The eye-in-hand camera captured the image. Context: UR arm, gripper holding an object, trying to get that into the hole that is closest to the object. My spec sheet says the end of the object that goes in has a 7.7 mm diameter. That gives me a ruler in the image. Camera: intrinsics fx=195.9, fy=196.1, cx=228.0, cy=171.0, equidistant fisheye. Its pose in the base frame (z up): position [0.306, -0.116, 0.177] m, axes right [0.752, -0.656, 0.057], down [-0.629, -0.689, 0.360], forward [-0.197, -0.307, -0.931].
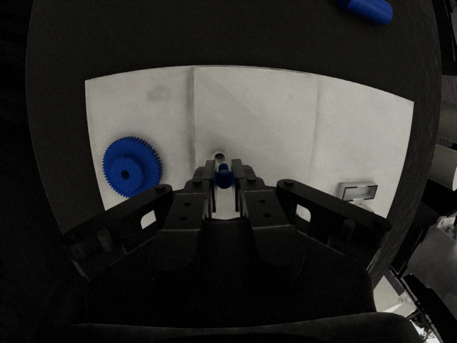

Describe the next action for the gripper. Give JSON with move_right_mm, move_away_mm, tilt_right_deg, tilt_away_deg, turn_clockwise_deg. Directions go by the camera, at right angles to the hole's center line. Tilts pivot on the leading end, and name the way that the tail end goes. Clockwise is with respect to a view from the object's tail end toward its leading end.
{"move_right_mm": -2.6, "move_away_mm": -5.3, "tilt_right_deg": 0, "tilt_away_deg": -1, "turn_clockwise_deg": 0}

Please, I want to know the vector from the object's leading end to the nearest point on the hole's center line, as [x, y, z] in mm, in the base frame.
[1.2, 5.8, 0.0]

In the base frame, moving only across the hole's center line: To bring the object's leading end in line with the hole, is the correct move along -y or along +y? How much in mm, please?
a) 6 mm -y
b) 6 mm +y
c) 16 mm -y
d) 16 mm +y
b

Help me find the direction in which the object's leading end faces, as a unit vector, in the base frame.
[0.01, 0.01, -1.00]

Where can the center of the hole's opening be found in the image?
[219, 158]

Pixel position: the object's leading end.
[223, 167]

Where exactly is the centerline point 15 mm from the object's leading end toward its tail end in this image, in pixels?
[223, 174]

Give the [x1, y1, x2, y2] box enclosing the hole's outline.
[214, 153, 224, 163]

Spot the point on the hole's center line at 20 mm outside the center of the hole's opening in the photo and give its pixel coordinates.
[219, 166]

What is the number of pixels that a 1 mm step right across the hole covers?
1.2

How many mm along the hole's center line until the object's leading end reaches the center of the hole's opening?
Can't tell exactly at this size: about 2 to 20 mm. A closer look would settle it.

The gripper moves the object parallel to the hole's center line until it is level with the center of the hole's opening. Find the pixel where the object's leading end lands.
[223, 164]
